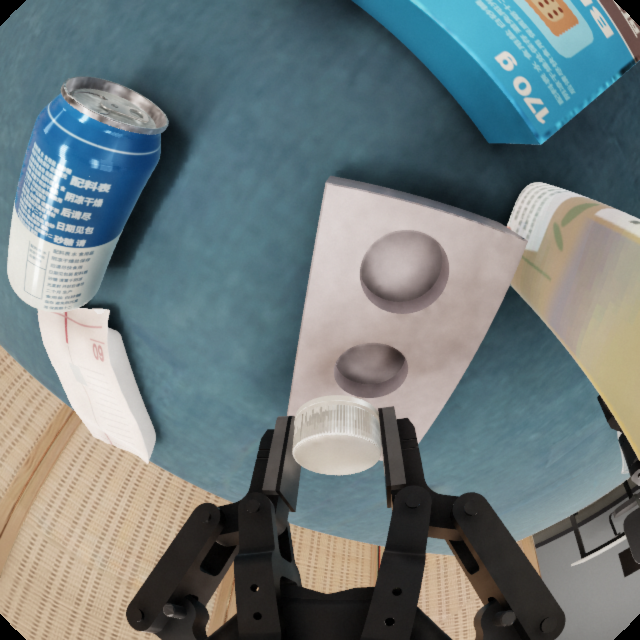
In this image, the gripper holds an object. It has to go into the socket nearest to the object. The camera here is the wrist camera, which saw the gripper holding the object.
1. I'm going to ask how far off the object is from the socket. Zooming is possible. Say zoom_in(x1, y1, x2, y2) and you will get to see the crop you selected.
zoom_in(220, 310, 430, 520)
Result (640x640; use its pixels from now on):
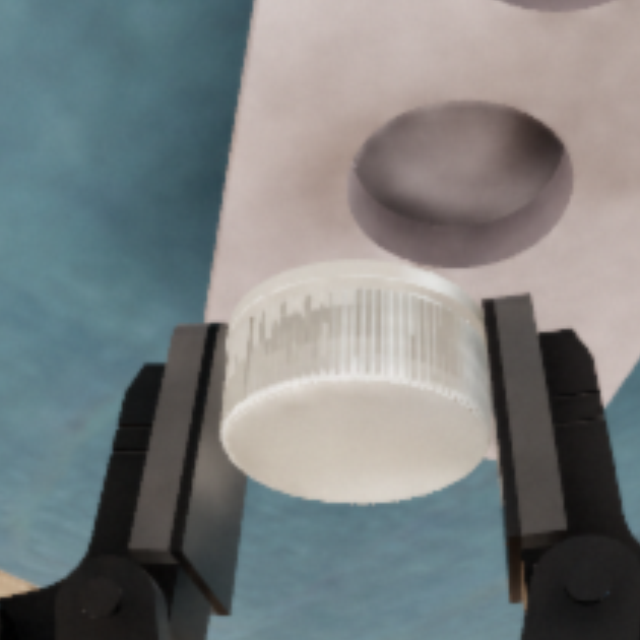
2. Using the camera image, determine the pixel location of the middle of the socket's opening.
(460, 191)
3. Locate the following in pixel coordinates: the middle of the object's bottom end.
(358, 341)
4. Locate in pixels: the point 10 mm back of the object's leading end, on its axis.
(356, 400)
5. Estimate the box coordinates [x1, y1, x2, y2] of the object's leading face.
[229, 258, 487, 407]
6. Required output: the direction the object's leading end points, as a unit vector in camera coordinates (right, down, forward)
[0.06, -0.58, 0.81]
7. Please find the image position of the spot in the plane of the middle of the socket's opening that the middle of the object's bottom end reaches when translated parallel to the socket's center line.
(366, 196)
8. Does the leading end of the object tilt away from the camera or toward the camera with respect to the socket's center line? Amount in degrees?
3° toward
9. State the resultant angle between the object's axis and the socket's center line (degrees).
3
